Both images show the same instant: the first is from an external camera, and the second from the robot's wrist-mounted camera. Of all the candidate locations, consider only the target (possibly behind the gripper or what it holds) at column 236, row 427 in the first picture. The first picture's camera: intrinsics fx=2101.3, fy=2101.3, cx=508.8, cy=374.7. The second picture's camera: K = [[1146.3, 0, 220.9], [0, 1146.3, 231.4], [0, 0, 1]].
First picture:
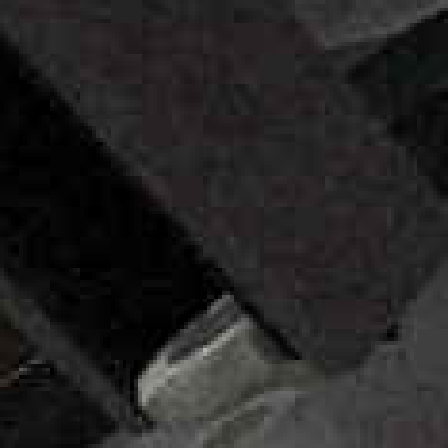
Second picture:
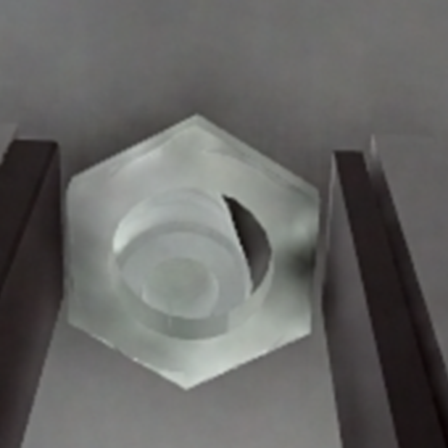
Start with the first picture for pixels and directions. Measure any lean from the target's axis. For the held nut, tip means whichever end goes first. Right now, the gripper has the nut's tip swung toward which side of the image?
Right
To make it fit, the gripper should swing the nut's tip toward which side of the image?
Left
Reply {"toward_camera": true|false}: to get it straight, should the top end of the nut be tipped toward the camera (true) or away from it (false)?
{"toward_camera": true}
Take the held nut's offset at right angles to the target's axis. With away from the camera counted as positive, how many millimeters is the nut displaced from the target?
2 mm
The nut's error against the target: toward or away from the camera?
Away
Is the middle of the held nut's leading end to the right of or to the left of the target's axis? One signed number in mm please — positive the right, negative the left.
4
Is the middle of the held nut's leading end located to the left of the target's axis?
no
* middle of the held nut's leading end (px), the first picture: (264, 351)
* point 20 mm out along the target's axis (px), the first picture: (78, 181)
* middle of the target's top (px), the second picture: (180, 294)
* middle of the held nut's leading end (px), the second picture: (192, 246)
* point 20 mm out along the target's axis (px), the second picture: (199, 407)
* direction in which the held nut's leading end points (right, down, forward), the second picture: [0.02, -0.35, 0.93]
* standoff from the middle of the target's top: 3 mm
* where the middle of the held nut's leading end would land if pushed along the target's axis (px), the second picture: (190, 234)
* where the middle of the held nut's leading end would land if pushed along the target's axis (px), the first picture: (287, 388)
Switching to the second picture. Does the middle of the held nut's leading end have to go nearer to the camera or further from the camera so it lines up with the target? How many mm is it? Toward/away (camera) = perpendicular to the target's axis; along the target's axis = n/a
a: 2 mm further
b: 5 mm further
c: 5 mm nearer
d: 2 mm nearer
b
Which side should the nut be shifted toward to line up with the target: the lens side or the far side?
the far side
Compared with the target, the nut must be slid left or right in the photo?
Left
